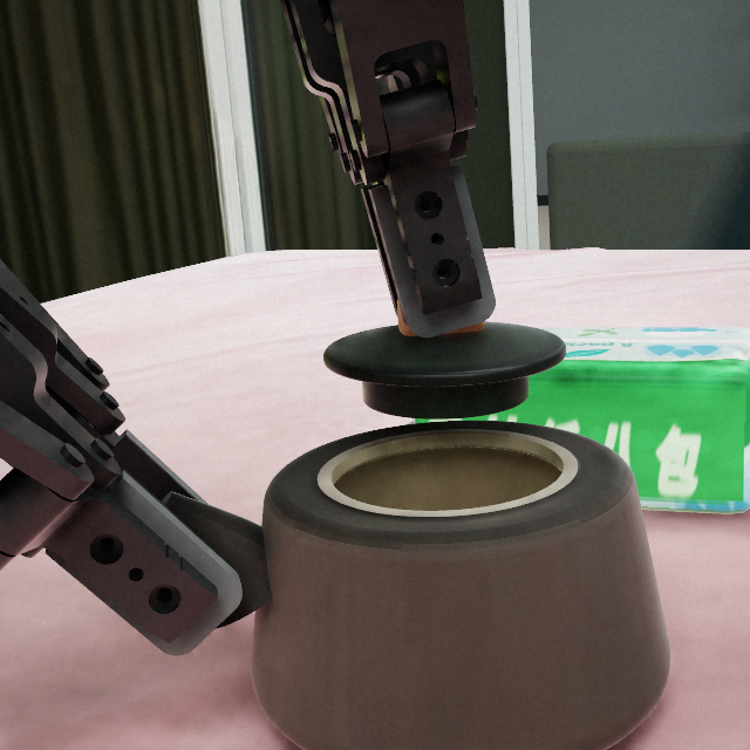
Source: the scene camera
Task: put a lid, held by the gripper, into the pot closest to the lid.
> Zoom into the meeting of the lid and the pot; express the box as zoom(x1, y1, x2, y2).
zoom(280, 230, 680, 630)
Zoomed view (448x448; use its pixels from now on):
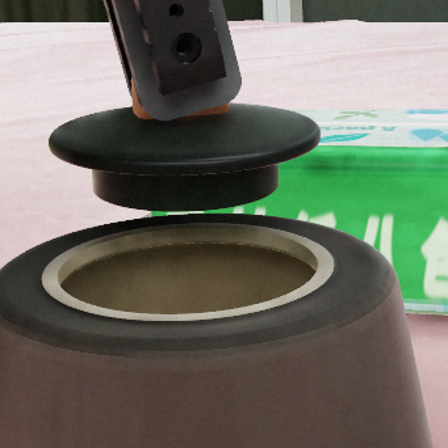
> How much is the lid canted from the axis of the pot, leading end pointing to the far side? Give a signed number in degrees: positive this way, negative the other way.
-0.2
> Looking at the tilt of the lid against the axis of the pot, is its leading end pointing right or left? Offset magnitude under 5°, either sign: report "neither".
neither
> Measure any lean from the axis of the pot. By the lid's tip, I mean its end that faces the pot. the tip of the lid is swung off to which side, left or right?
left
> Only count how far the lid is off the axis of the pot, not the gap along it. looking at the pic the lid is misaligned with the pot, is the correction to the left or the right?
to the left
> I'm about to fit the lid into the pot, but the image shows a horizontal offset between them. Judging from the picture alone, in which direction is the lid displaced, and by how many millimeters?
Right, 0.9 mm.
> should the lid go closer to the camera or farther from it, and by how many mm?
closer to the camera, 26.1 mm
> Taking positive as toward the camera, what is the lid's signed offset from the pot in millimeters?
-26.1 mm
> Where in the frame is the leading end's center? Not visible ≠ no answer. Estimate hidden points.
(185, 186)
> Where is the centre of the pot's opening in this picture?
(186, 266)
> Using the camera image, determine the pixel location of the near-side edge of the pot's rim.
(189, 314)
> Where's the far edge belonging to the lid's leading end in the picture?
(183, 163)
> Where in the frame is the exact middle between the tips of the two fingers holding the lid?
(179, 71)
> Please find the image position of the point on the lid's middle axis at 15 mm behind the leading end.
(183, 121)
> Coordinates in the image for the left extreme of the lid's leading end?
(92, 189)
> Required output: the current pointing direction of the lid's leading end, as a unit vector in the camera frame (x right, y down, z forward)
[0.05, 0.97, 0.24]
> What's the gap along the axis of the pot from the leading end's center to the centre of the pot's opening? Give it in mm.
10.1 mm
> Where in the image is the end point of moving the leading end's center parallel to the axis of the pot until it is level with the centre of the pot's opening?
(188, 228)
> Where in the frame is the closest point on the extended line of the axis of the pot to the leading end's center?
(183, 220)
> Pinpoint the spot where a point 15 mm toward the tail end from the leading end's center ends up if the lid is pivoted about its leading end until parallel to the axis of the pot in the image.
(181, 121)
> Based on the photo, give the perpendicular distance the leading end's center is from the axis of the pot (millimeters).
26.1 mm
